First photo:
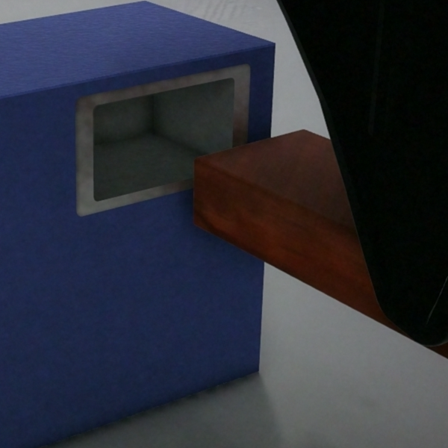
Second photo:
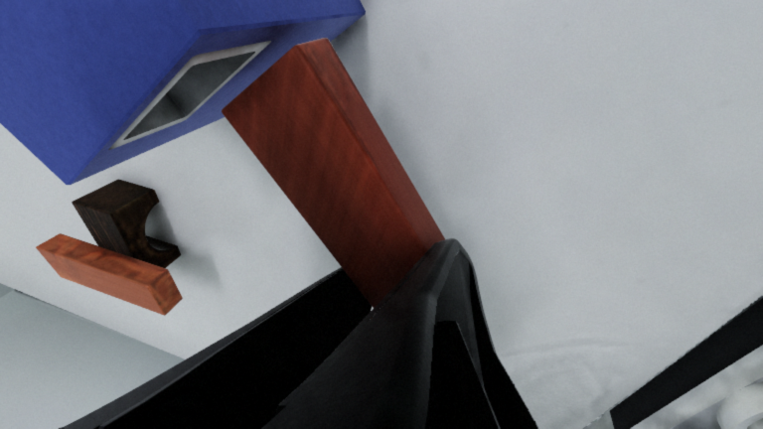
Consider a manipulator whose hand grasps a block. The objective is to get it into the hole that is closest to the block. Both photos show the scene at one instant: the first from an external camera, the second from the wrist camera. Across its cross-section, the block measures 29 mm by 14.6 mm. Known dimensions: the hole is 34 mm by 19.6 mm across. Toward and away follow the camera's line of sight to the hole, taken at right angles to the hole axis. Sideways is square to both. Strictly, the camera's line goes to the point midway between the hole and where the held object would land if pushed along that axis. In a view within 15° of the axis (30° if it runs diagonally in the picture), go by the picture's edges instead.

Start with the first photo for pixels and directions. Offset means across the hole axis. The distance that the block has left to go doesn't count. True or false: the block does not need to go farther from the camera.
True

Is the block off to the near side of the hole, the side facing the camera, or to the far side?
far
